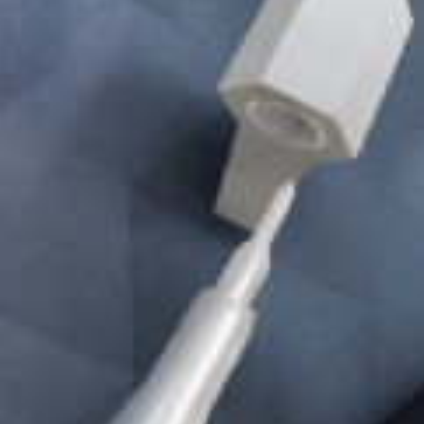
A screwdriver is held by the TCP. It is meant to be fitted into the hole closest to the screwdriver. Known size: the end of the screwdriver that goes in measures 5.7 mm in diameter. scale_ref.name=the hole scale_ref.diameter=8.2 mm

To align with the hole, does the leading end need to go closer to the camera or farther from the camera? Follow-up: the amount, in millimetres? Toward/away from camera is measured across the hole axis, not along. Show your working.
Leading end at (292, 178), hole at (285, 125)
Gap along the axis ≈ 3.5 mm
Pushed straight in, it lands at (305, 152)
Its miss has a component of 15.5 px farther from the camera
Scale that way ≈ 3.39 px/mm
Offset = 15.5 / 3.39 = 4.6 mm
Final answer: closer, 4.6 mm
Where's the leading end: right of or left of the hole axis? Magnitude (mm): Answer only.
right, 3.3 mm
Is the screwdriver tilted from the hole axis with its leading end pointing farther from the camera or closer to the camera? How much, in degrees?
0°
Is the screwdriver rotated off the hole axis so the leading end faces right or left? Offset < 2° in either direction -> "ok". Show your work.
Leading end at (292, 178)
20 mm back along its center line: (208, 340)
If it were straight, that would be at (209, 341)
The difference has a component of 1.9 px left
At about 9.69 px/mm, that's 1.9 / 9.69 = 0.2 mm
Its rear end leans asin(0.2 / 20) = 1° that way, so its leading end points right
Final answer: ok
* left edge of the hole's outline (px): (251, 108)
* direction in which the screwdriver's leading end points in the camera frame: [0.47, -0.78, 0.41]
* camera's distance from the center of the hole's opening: 7.7 cm
